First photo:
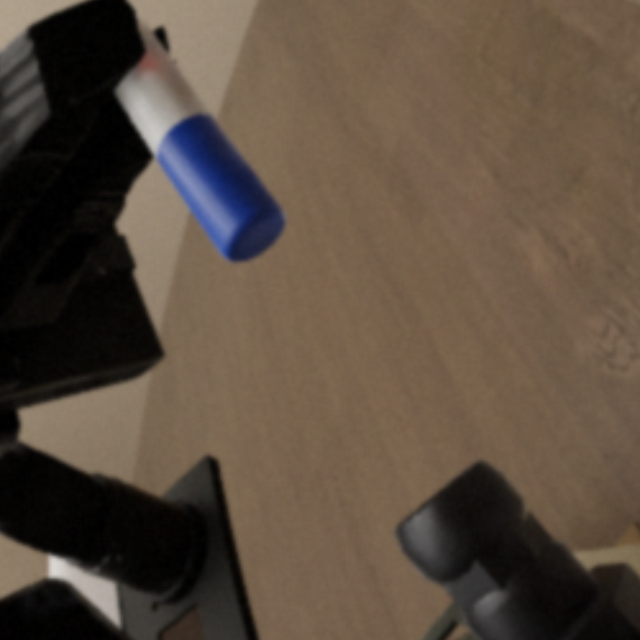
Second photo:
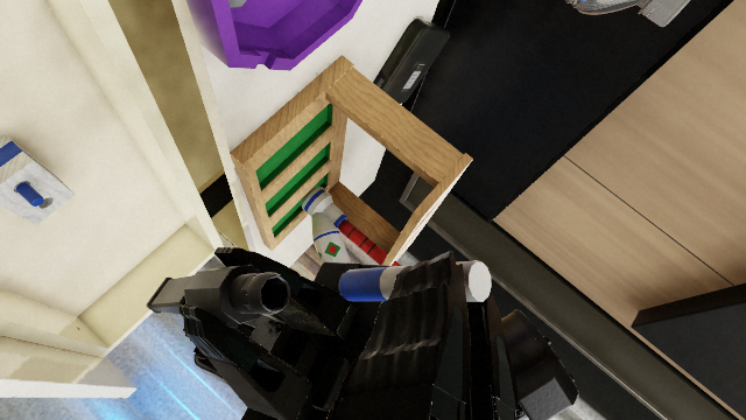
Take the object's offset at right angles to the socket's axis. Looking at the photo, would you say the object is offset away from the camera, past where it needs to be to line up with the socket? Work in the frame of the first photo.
No
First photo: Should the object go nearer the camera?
No
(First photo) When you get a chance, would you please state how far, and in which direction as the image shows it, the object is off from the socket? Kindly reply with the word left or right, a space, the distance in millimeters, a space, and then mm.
right 1.7 mm
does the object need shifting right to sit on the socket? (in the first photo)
no
